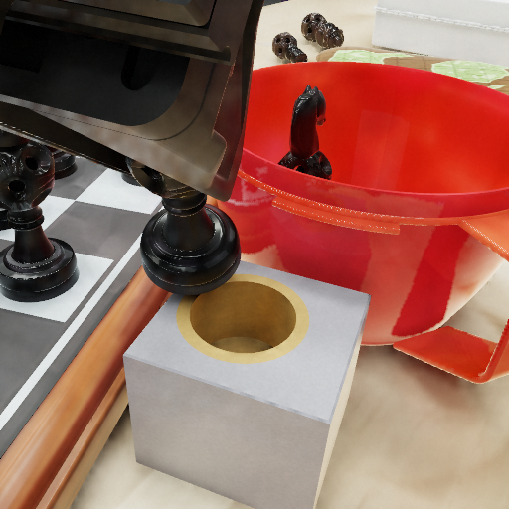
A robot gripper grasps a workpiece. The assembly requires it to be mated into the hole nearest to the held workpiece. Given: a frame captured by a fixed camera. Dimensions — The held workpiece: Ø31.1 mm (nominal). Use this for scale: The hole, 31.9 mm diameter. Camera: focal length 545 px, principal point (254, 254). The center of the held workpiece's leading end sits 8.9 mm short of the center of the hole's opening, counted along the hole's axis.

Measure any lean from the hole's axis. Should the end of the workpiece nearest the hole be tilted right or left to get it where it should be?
left
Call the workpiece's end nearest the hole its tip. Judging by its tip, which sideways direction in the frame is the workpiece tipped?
Right
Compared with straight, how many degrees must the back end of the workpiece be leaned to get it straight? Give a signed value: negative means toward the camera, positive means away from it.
+18°
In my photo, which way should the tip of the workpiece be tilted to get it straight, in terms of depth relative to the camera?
Toward the camera
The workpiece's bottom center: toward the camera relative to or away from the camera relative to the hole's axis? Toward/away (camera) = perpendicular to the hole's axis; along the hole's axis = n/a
away
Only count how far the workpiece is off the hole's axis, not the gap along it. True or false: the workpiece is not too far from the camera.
False
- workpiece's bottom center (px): (191, 254)
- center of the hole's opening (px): (243, 314)
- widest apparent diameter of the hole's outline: 107 px
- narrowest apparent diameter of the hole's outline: 71 px
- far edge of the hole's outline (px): (241, 281)
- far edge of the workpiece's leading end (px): (192, 217)
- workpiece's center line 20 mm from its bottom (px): (185, 212)
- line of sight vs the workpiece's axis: 37°
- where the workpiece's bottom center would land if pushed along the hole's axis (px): (192, 276)
